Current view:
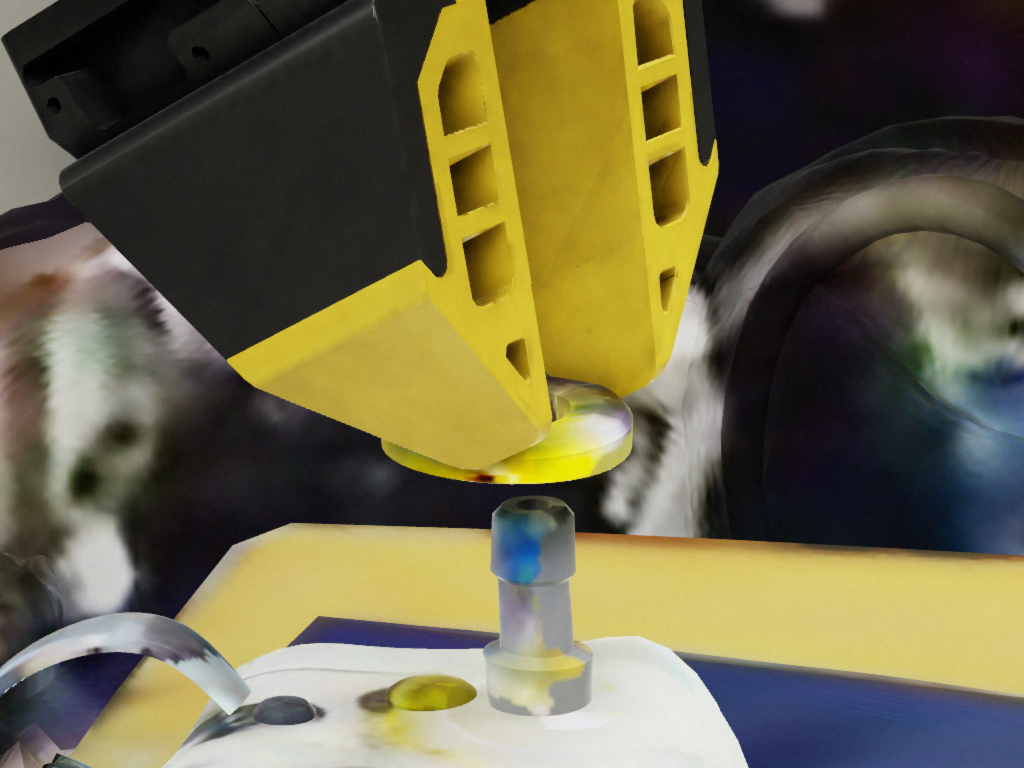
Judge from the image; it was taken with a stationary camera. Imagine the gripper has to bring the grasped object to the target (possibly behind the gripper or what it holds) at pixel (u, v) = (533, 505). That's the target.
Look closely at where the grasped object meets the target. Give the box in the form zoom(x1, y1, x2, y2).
zoom(190, 250, 640, 700)
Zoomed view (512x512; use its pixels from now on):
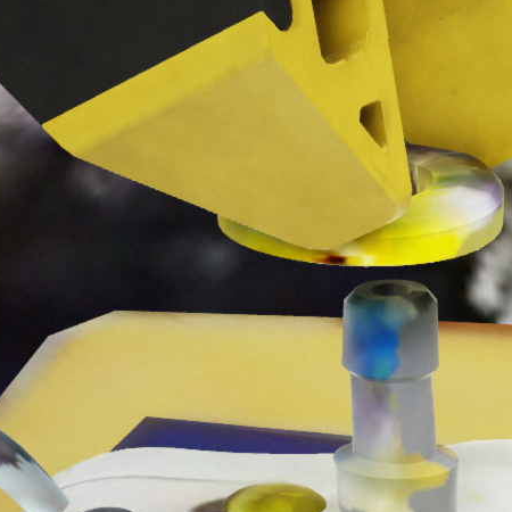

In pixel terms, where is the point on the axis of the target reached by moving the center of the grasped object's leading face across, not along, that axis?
(390, 220)

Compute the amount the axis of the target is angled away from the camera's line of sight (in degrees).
72

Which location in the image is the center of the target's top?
(390, 290)

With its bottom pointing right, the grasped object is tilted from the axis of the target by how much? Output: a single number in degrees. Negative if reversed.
-1

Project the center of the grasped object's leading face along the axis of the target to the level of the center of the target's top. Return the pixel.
(364, 291)

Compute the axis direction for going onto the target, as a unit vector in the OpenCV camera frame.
[0.01, 0.96, 0.28]

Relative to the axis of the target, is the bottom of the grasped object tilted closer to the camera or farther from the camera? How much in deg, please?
1 degree farther

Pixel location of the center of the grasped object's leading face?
(363, 221)

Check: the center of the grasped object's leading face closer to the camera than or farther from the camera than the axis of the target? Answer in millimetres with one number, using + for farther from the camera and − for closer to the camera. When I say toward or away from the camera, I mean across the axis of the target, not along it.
-0.5

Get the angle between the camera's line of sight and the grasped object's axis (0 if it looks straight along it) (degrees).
72
